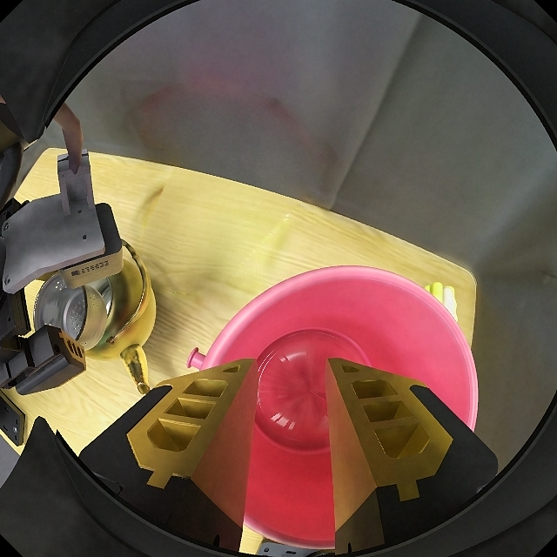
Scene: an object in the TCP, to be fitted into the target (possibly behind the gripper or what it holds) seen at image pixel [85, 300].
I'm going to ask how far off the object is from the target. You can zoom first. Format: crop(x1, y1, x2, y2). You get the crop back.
crop(0, 200, 210, 410)
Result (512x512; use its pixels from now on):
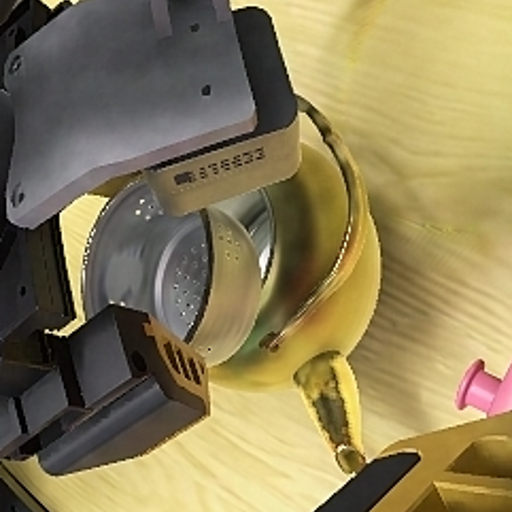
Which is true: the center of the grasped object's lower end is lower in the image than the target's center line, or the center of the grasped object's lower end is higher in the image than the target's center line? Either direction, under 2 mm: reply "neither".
lower
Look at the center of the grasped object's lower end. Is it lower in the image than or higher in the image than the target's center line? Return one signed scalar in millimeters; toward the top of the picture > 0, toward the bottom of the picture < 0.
-18
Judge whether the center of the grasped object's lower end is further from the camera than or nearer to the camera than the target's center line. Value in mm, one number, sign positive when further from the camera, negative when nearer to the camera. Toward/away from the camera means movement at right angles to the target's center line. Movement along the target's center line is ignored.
-20
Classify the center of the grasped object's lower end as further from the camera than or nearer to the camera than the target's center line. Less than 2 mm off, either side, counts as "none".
nearer
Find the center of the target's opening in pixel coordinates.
[207, 245]
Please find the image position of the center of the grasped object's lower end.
[206, 289]
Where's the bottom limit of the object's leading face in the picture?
[192, 359]
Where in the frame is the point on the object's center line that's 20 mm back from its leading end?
[177, 280]
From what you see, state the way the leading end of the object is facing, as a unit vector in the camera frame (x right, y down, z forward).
[-0.05, 0.28, 0.96]
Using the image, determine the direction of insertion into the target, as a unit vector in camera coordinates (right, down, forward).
[-0.06, 0.28, 0.96]
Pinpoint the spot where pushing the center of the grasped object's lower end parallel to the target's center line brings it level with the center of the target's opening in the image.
[229, 294]
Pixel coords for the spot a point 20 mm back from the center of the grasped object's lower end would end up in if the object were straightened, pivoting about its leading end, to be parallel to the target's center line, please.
[177, 281]
